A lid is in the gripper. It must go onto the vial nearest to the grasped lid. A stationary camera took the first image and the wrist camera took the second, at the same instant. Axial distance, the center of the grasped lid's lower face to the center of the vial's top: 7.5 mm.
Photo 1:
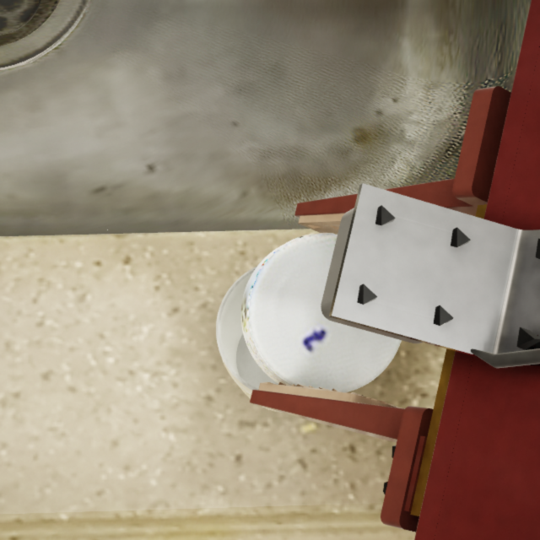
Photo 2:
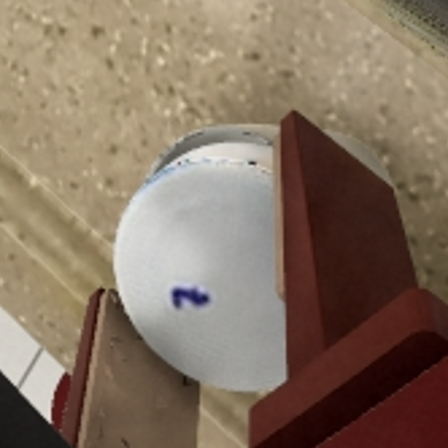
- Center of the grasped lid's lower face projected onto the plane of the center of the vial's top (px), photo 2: (264, 253)
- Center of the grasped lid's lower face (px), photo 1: (319, 316)
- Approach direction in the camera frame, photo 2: [0.41, -0.11, 0.91]
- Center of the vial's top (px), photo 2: (224, 231)
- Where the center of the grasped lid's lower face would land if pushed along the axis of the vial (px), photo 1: (318, 321)
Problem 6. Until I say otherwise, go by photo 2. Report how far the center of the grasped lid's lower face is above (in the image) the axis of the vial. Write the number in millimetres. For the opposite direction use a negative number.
-6.0
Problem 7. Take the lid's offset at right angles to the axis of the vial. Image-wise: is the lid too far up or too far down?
Too far down
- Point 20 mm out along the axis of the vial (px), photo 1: (287, 313)
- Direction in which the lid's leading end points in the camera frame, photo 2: [0.30, -0.33, 0.89]
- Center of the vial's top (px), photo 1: (287, 328)
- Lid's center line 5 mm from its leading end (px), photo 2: (236, 270)
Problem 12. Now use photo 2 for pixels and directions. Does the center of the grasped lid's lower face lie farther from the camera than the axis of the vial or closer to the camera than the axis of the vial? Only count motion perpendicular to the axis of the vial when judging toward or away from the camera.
Closer
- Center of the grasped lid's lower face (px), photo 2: (246, 259)
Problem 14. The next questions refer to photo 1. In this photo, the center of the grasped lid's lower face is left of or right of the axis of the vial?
Right
